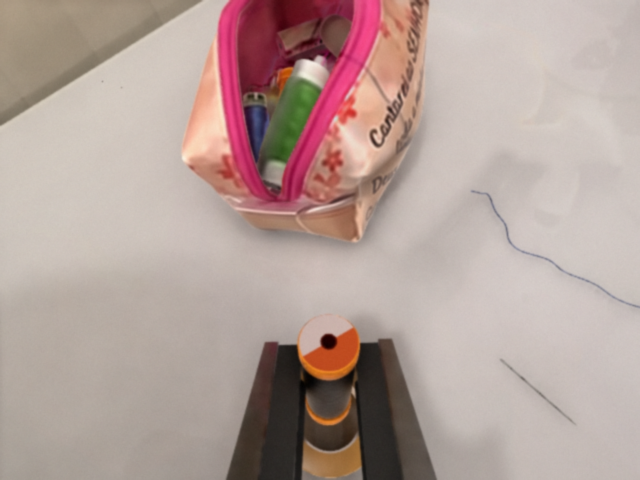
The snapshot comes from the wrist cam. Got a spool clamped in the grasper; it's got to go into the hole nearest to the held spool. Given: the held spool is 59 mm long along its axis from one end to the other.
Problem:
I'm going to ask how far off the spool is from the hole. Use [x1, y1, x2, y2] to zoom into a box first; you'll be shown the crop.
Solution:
[240, 300, 420, 480]
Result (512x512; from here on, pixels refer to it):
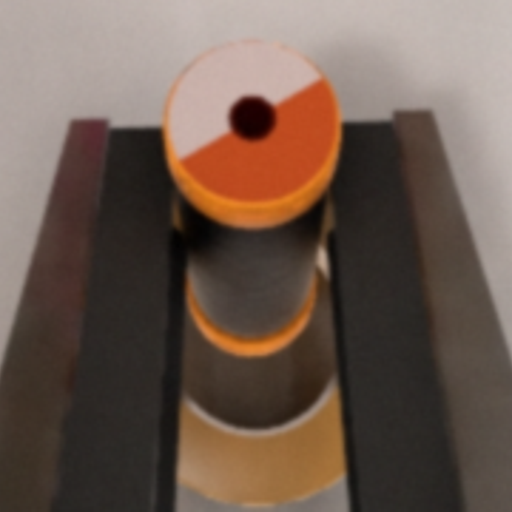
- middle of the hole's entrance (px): x=251, y=321
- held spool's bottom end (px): x=250, y=288
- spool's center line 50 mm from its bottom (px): x=252, y=151
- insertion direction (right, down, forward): [0.02, 0.42, 0.91]
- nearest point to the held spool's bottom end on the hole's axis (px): x=251, y=320
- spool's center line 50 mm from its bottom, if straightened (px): x=249, y=260
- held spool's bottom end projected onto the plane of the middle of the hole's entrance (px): x=250, y=290
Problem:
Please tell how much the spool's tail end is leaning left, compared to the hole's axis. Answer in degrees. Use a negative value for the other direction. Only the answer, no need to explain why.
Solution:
0
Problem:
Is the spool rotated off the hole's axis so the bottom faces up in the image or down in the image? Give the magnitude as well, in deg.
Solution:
down, 12°
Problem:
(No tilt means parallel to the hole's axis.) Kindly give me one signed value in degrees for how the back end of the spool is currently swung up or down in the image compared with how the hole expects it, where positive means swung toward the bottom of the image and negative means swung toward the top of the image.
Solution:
-12°
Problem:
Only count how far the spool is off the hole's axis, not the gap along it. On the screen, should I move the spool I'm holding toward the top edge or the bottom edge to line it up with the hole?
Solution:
bottom
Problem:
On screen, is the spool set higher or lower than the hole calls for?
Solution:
higher
